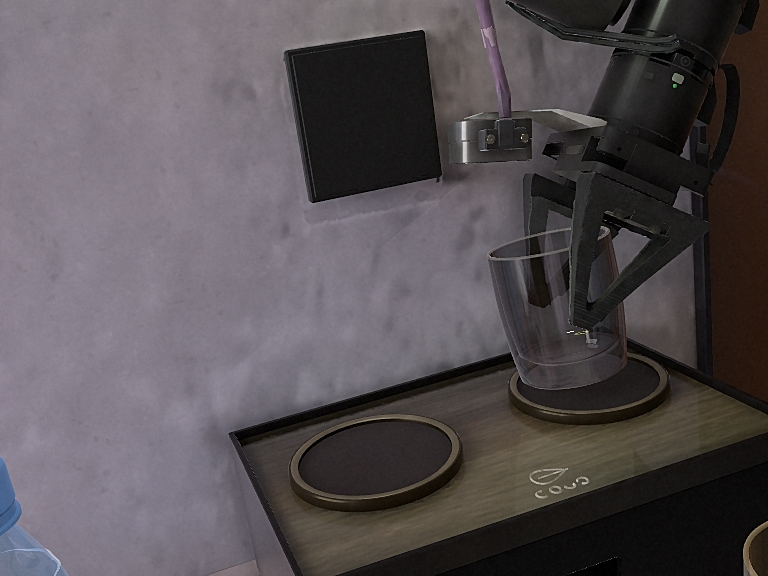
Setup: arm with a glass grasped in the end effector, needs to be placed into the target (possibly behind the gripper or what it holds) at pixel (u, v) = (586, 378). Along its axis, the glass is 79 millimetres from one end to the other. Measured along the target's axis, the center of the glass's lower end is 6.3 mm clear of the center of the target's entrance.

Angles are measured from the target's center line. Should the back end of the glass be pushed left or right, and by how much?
Right, 7°
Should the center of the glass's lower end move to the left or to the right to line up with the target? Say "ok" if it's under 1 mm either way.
right
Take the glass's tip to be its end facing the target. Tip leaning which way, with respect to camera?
Toward the camera.
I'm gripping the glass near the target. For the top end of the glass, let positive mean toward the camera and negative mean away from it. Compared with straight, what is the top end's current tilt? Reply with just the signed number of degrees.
-5
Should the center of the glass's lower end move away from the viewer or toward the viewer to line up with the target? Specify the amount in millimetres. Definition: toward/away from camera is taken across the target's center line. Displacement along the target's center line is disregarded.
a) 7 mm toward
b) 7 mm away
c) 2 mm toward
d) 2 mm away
d
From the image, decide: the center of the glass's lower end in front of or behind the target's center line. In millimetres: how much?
in front, 2 mm
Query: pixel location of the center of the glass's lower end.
(573, 370)
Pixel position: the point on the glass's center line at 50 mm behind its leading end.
(556, 289)
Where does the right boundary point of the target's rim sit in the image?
(660, 374)
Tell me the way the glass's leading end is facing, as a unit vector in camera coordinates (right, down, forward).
[0.24, 0.95, 0.18]
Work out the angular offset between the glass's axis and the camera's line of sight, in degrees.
71°
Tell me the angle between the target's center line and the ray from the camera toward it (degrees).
66°
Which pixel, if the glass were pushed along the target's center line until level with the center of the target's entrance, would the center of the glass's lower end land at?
(574, 380)
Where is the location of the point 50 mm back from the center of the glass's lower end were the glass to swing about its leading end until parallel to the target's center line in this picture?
(567, 290)
